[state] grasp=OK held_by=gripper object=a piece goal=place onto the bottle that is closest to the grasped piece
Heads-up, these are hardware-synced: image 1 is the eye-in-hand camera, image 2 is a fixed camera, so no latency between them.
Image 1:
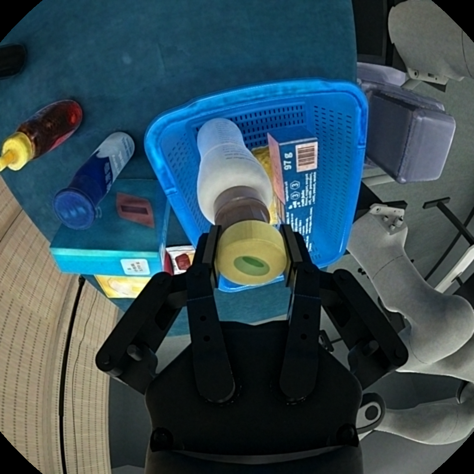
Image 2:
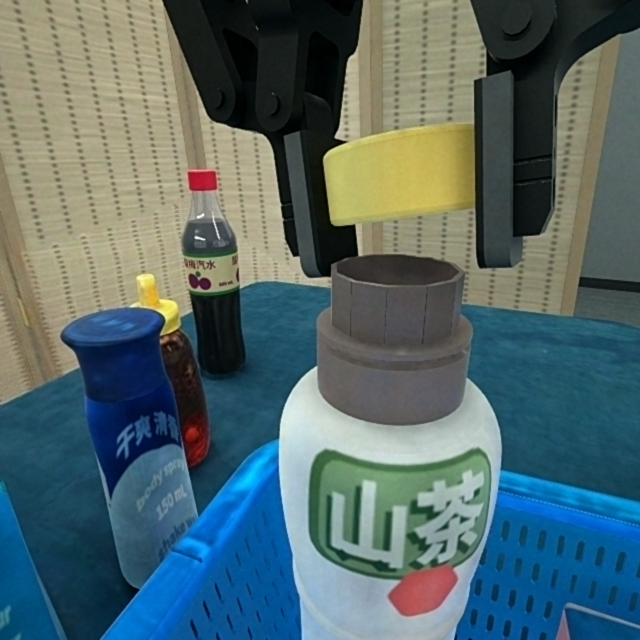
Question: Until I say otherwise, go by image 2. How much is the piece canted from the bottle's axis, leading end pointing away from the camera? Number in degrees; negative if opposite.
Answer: -7
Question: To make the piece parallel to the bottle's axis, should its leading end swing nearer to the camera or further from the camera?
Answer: Further
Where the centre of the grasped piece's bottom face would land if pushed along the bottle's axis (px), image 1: (247, 231)
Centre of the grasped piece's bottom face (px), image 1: (251, 244)
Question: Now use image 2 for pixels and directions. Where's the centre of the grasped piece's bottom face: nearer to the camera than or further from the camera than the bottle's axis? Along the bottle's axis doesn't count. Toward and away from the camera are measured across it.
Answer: Further
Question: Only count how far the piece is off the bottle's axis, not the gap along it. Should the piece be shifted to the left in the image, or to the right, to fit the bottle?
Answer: It should be shifted to the left.
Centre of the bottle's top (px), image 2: (395, 268)
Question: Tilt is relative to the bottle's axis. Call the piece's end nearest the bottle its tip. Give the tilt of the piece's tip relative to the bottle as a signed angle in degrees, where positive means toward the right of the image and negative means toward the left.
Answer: +8°
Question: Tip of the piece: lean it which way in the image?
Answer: Left
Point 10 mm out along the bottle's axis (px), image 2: (398, 229)
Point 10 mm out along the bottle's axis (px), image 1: (249, 247)
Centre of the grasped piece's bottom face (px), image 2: (407, 216)
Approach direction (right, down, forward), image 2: [0.01, 0.93, 0.37]
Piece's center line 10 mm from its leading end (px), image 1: (251, 256)
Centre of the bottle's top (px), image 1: (247, 237)
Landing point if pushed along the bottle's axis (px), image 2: (404, 263)
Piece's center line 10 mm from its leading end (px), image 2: (404, 176)
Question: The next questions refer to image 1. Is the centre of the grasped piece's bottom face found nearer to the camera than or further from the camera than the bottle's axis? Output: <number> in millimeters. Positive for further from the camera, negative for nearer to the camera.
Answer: -6
